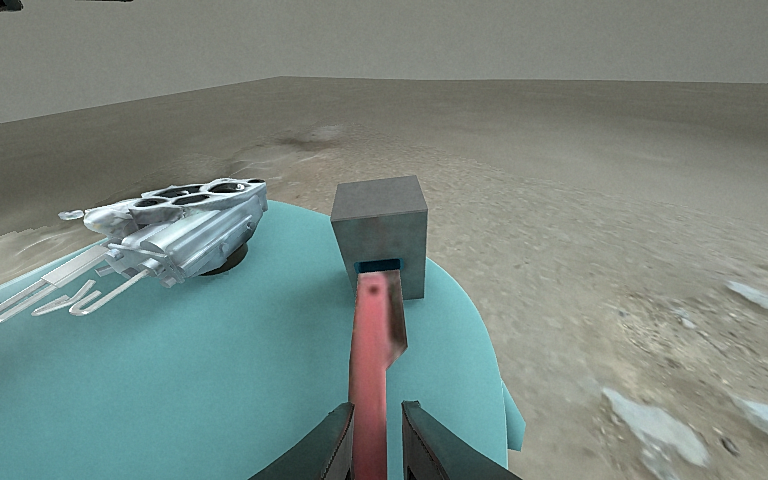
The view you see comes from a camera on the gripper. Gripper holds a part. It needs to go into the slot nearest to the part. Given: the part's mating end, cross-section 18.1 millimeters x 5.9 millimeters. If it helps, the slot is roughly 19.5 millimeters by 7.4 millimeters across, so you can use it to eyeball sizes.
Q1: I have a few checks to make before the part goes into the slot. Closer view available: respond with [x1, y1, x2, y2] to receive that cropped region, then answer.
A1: [230, 210, 460, 440]
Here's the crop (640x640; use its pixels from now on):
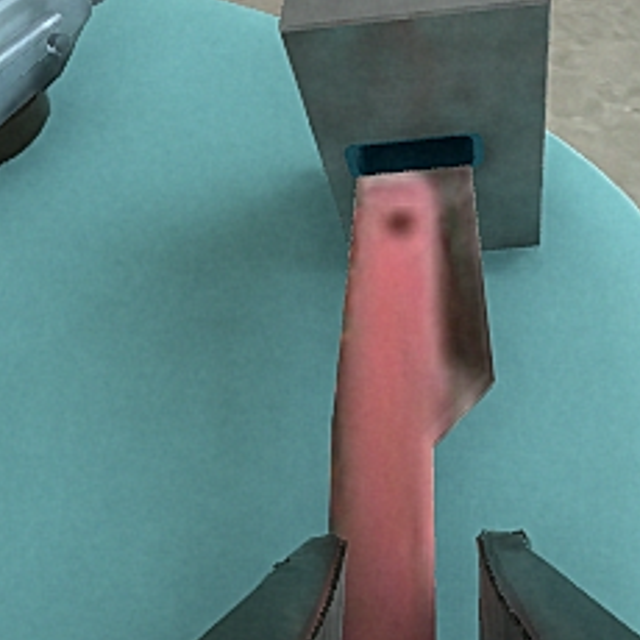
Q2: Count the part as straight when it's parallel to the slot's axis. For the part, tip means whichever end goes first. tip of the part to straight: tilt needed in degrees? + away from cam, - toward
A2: +7°
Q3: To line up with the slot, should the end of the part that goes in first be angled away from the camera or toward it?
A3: away
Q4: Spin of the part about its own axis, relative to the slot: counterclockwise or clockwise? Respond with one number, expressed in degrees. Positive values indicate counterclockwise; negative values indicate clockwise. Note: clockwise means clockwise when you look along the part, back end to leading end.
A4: -4
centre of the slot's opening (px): x=414, y=156
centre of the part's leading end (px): x=414, y=174
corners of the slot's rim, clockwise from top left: x=351, y=147, x=473, y=134, x=475, y=164, x=359, y=176
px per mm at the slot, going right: 6.1
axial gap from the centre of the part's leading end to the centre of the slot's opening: 5 mm
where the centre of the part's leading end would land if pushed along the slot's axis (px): x=413, y=149
